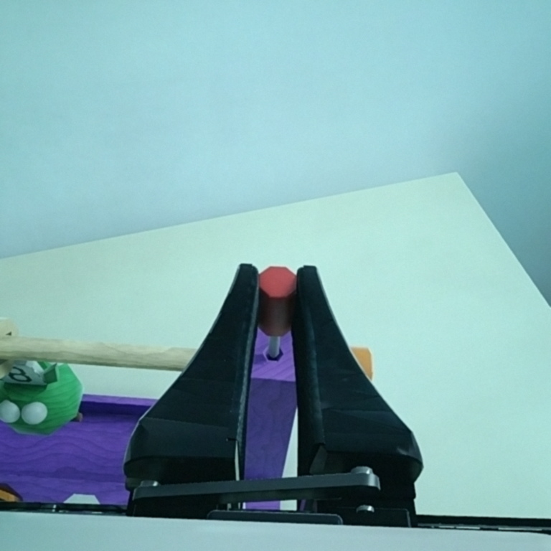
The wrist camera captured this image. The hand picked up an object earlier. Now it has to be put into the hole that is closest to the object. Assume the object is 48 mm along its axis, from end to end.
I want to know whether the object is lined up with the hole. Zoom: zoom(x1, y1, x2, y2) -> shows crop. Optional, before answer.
zoom(230, 290, 330, 390)
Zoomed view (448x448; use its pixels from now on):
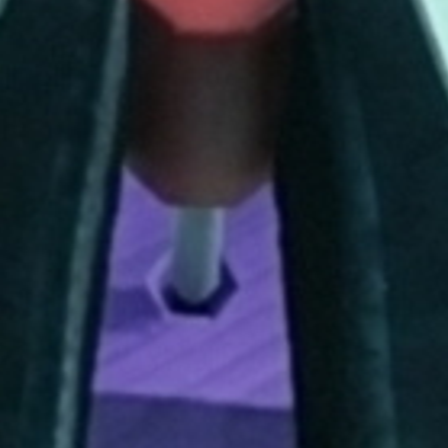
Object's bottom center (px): [193, 293]
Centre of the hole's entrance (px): [191, 282]
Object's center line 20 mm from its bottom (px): [200, 170]
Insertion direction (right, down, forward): [-0.04, 0.57, 0.82]
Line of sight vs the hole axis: 26°
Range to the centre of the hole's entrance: 20.0 cm
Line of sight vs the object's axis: 29°
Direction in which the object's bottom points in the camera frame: [-0.03, 0.62, 0.79]
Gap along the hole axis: 2 mm
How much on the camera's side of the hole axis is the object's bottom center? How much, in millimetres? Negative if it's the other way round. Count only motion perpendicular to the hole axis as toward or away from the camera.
2
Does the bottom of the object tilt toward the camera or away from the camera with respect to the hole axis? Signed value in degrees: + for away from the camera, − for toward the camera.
-3
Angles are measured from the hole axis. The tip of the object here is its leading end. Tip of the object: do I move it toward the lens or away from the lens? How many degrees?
Away from the lens, 3°
